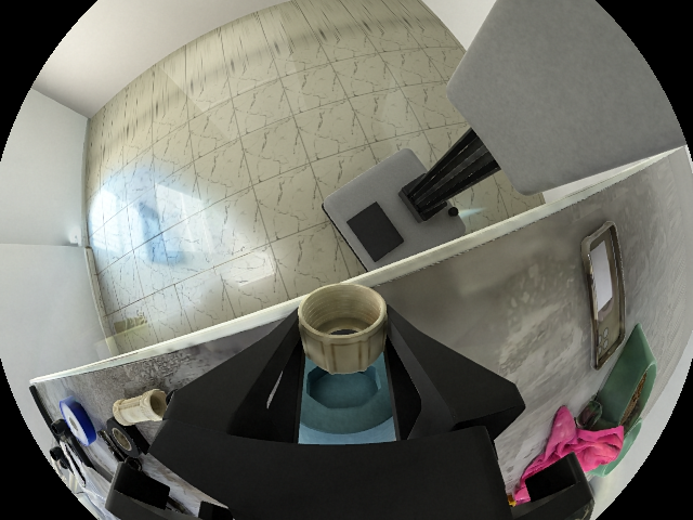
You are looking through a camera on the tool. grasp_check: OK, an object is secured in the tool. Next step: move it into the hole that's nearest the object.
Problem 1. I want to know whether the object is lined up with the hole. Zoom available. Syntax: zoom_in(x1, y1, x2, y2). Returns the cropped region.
zoom_in(250, 230, 480, 460)
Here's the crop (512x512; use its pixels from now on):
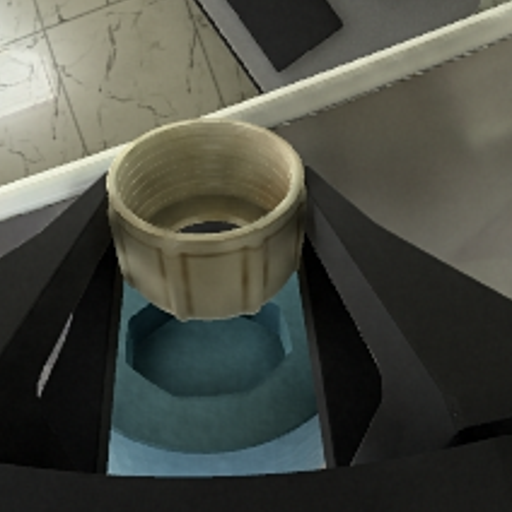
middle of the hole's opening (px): [206, 335]
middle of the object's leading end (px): [211, 258]
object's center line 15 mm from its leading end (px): [207, 208]
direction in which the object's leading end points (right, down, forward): [0.05, 0.88, 0.47]
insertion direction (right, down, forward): [0.05, 0.95, 0.29]
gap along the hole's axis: 28.3 mm
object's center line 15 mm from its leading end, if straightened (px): [207, 200]
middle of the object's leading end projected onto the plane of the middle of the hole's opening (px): [217, 346]
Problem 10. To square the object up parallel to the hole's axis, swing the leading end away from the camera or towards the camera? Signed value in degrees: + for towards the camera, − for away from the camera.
11
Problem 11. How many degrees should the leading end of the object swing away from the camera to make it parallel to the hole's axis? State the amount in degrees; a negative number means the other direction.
-11
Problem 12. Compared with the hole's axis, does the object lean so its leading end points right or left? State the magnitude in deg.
1 degree right
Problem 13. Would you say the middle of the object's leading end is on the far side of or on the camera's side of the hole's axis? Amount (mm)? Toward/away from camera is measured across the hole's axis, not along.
4.2 mm to the camera's side
